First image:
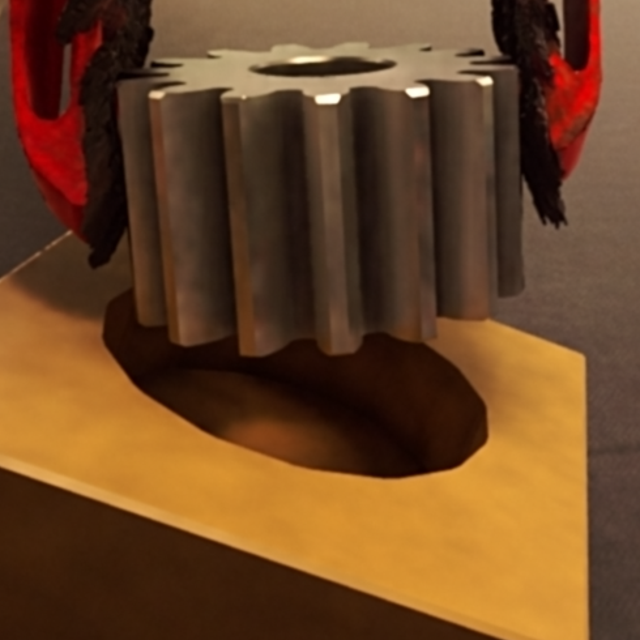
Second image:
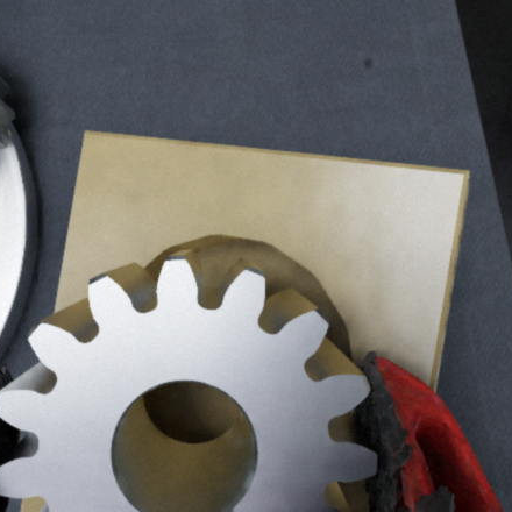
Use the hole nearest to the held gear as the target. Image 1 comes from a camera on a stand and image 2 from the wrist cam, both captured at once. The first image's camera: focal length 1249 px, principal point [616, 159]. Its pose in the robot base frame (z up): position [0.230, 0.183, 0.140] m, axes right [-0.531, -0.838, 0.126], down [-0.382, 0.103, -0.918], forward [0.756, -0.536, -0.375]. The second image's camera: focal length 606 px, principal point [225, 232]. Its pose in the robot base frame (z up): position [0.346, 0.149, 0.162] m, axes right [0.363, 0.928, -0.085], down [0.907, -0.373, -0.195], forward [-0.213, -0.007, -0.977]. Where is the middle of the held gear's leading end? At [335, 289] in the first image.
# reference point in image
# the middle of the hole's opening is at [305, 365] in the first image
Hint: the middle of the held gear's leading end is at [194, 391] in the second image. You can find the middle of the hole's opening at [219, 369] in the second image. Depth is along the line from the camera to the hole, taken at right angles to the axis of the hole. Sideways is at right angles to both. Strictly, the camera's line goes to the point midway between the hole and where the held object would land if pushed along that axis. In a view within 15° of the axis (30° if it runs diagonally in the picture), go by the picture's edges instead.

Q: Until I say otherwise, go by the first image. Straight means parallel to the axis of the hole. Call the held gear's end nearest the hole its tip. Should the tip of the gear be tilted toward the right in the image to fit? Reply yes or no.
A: no
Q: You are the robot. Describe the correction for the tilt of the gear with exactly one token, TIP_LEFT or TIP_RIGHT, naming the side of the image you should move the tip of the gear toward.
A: TIP_LEFT
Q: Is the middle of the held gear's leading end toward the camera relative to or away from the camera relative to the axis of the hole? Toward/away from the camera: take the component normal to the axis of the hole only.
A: away
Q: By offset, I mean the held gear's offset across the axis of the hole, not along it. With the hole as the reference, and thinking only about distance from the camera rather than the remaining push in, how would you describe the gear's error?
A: Further from the camera than the target
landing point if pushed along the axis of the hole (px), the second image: [216, 382]
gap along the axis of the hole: 8.8 mm
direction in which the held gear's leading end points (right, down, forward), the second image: [-0.01, 0.00, 1.00]
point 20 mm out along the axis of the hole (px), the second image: [162, 390]
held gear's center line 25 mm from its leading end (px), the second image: [184, 452]
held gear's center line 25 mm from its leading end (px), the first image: [323, 68]
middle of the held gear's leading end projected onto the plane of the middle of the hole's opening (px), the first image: [309, 358]
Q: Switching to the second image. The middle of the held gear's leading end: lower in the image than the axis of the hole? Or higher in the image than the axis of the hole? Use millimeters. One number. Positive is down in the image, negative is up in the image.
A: 1.8
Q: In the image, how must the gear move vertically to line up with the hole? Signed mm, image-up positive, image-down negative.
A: +1.8 mm
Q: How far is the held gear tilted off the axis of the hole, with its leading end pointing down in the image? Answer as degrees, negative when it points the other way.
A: -12.3
